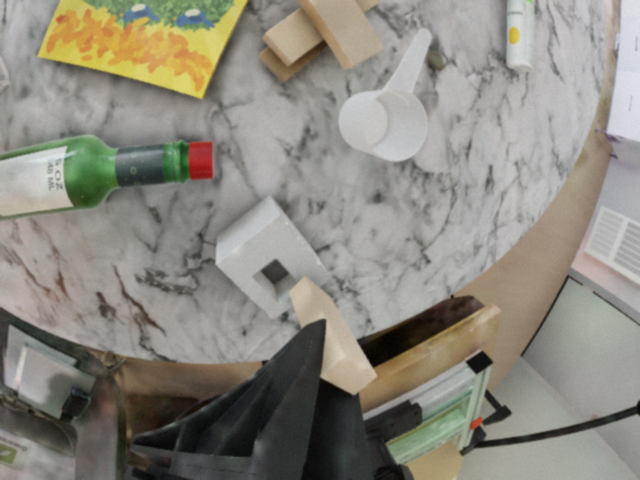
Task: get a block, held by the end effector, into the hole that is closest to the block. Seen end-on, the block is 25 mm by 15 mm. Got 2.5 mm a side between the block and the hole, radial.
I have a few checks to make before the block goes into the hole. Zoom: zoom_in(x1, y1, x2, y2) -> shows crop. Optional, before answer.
zoom_in(230, 140, 450, 360)
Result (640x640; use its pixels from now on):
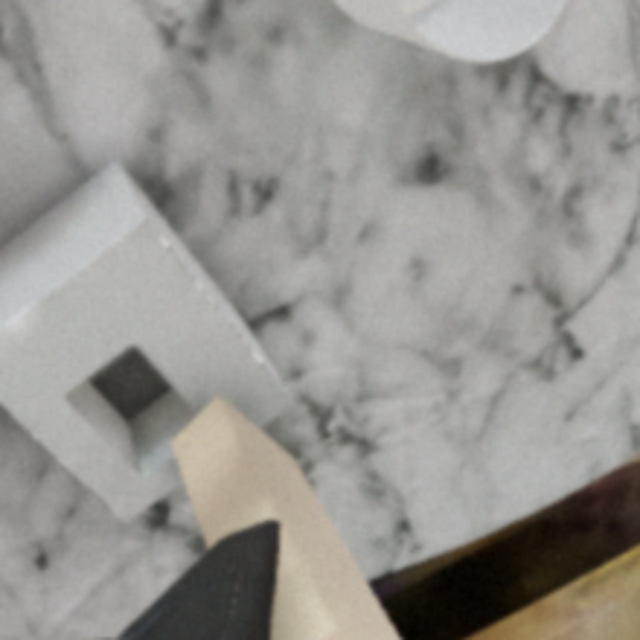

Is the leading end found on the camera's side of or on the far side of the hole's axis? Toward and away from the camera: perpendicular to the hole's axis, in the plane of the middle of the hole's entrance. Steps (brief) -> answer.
Leading end at (232, 449), hole at (138, 414)
Gap along the axis ≈ 13.2 mm
Pushed straight in, it lands at (218, 418)
Its miss has a component of 32.6 px away from the camera
Scale that way ≈ 3.65 px/mm
Offset = 32.6 / 3.65 = 8.9 mm
Answer: far side

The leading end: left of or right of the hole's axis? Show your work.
Leading end at (232, 449), hole at (138, 414)
Gap along the axis ≈ 13.2 mm
Pushed straight in, it lands at (218, 418)
Its miss has a component of 72.4 px right
Scale that way ≈ 4.38 px/mm
Offset = 72.4 / 4.38 = 16.5 mm
Answer: right

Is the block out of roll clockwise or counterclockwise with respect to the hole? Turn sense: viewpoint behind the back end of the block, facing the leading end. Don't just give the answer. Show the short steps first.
Across its leading end, its midline runs from (208, 472) to (257, 426)
Matched to the hole, that would run from (205, 469) to (260, 429)
So it's rolled about 9° counterclockwise
Answer: counterclockwise

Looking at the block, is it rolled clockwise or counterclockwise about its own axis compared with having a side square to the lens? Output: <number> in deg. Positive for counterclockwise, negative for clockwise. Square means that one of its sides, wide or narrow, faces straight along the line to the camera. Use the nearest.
22

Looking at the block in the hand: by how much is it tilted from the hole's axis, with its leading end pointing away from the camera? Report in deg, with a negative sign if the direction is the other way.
4

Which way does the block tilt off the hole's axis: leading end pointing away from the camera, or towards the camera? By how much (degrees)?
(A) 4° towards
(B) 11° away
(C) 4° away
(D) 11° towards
C

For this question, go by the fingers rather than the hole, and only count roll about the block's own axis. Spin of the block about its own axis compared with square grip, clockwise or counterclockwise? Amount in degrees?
7° counterclockwise

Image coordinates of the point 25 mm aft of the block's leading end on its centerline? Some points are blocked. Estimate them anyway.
(262, 512)

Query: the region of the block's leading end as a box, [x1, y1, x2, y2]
[168, 393, 294, 501]

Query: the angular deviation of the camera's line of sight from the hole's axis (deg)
33

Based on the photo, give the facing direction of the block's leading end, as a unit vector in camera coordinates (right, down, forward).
[-0.26, -0.33, 0.91]

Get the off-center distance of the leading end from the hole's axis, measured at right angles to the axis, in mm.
18.8
